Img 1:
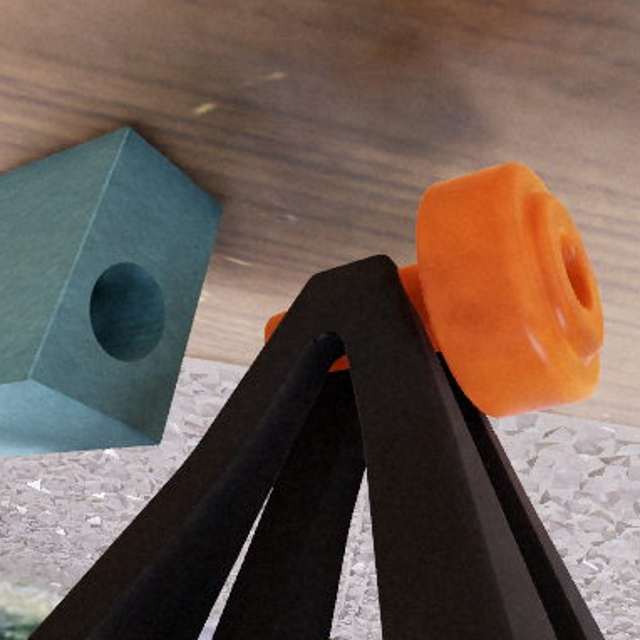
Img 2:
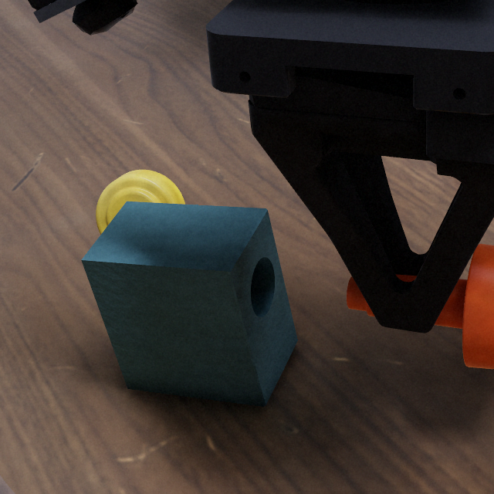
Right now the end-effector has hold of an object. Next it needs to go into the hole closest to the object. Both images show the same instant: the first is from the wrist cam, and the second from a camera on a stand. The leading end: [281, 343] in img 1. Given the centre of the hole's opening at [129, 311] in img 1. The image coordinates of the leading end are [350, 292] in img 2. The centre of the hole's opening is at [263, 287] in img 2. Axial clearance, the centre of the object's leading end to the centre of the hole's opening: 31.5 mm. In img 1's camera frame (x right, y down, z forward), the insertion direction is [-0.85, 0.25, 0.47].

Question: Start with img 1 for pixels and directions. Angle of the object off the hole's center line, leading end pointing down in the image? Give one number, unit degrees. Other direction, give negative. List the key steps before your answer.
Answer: Leading end at [281, 343]
50 mm back along its center line: [575, 269]
If it were straight, that would be at [583, 296]
The difference has a component of 28.4 px up in the image
At about 7.66 px/mm, that's 28.4 / 7.66 = 3.7 mm
Its back end leans asin(3.7 / 50) = 4° that way, so its leading end points down in the image
So: 4
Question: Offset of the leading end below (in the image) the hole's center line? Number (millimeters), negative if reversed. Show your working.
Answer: Leading end at [281, 343], hole at [129, 311]
Gap along the axis ≈ 31.5 mm
Pushed straight in, it lands at [145, 363]
Its miss has a component of 54.9 px down in the image
Scale that way ≈ 5.44 px/mm
Offset = 54.9 / 5.44 = 10.1 mm
So: 10.1
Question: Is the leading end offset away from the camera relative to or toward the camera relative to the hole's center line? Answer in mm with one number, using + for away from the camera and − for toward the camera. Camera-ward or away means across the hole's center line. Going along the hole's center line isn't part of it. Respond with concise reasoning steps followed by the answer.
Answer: Img 1: leading end at [281, 343], hole at [129, 311]
Img 2: leading end at [350, 292], hole at [263, 287]
Let g be the gap along the axis, d the offset away from img 1's camera, and s the offset downward in img 1
s ≈ 10.1 mm
In img 1 it looks 23.0 mm out along the axis: 0.69 g + 0.73 d - 0.04 s = 23.0
In img 2 it looks 24.9 mm out along the axis: 0.92 g - 0.12 d - 0.37 s = 24.9
Solving: g = 31.4 mm, d = 2.3 mm
So: 2.3
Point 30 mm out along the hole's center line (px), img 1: [255, 285]
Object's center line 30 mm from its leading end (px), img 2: [456, 303]
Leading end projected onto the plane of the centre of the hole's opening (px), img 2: [249, 283]
